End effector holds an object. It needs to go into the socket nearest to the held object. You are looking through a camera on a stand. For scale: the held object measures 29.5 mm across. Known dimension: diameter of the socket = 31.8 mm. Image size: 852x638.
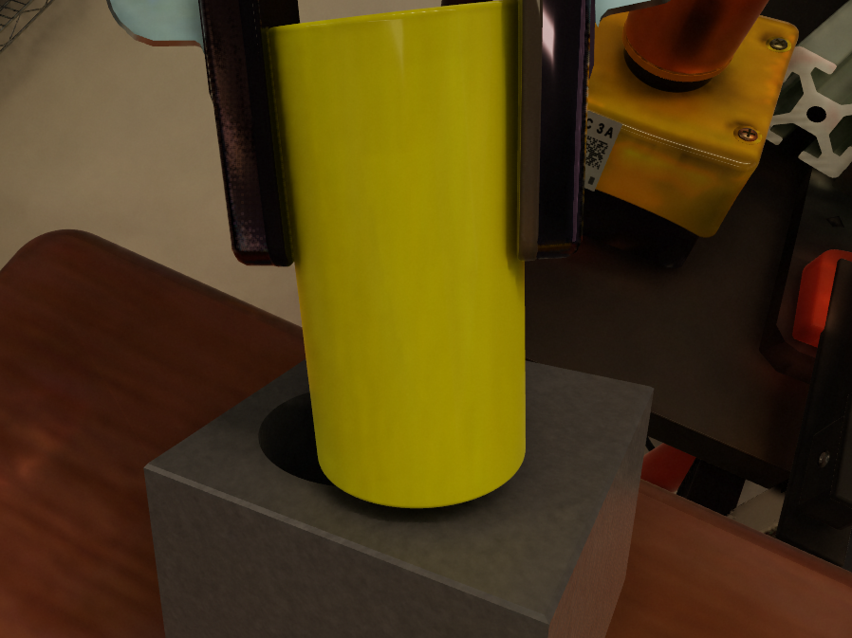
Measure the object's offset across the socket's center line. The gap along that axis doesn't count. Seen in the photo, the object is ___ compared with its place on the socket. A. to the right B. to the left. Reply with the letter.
A

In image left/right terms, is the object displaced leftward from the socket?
No

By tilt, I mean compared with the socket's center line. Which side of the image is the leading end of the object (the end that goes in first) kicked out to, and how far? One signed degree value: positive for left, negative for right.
-5°

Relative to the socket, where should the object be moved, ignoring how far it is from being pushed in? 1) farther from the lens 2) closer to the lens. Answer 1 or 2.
1

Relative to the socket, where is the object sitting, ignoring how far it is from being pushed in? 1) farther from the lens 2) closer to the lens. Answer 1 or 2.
2

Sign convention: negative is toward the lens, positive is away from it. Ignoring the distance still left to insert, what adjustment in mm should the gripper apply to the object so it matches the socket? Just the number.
10.7
